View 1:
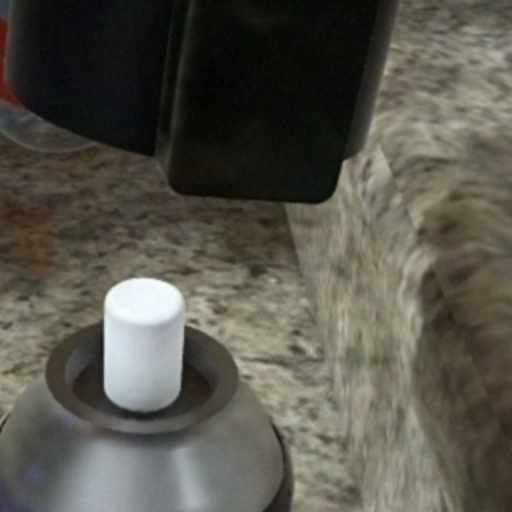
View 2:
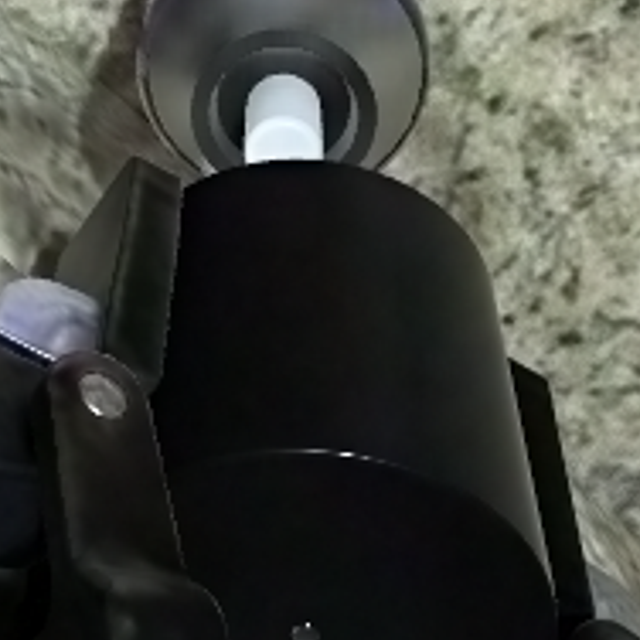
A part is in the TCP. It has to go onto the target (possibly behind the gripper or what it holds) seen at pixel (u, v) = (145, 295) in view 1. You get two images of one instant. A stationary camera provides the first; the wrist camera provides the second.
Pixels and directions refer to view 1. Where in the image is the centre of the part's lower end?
[188, 102]
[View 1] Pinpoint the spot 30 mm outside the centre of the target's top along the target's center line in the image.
[152, 106]
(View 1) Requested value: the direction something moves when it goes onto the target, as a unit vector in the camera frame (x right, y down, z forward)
[-0.07, 0.80, 0.60]
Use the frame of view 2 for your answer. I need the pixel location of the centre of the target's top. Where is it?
[283, 155]
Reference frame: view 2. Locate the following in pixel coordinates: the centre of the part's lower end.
[300, 315]
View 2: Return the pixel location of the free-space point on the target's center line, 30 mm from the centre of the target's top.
[282, 262]
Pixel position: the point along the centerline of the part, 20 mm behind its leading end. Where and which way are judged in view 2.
[302, 432]
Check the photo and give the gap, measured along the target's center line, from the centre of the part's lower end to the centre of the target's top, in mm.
27
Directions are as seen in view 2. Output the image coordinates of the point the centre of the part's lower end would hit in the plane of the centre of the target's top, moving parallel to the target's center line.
[298, 213]
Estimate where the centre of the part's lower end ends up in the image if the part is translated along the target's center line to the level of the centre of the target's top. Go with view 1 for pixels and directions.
[179, 266]
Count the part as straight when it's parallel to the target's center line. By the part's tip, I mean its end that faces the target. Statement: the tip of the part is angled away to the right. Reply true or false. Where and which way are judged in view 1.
false
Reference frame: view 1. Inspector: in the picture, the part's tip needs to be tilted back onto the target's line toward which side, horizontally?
Right
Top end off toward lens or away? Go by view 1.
away
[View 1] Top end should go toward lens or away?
toward
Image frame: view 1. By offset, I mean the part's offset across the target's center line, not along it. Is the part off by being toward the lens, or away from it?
Away from the lens, 9 mm.
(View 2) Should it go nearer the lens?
Yes
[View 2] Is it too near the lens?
No
